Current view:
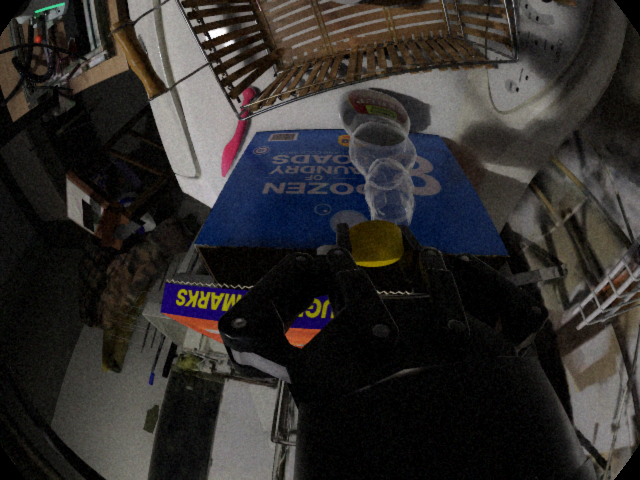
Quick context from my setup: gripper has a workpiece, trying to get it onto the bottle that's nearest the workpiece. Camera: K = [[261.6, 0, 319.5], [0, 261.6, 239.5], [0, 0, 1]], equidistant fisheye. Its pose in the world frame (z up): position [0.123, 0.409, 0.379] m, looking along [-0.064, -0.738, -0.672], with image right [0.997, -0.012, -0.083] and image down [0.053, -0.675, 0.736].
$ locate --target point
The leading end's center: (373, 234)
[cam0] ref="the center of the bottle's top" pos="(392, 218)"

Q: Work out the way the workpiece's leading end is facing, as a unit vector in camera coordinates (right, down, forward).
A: [0.01, -0.87, 0.49]

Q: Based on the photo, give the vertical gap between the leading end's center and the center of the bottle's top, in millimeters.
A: 19.3 mm

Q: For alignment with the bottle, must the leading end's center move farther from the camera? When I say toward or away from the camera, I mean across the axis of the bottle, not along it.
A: yes

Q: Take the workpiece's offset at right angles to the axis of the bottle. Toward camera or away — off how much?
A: 6.6 mm toward the camera.

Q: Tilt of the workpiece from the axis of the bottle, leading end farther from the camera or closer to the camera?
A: closer

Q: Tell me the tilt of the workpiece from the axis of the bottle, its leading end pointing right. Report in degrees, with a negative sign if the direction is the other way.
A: -1

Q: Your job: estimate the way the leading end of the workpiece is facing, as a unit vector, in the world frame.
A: [-0.07, 0.23, -0.97]

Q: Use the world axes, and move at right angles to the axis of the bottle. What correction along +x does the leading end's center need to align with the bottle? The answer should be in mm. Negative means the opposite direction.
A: 14.8

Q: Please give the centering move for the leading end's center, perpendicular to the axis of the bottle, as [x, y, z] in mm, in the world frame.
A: [14.8, -3.0, 0.0]

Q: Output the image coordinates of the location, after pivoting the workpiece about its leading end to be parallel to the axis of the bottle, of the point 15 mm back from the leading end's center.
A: (375, 252)

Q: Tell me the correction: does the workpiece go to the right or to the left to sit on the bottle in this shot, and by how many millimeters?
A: To the right, 13.6 millimeters

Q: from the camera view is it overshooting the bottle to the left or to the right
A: to the left
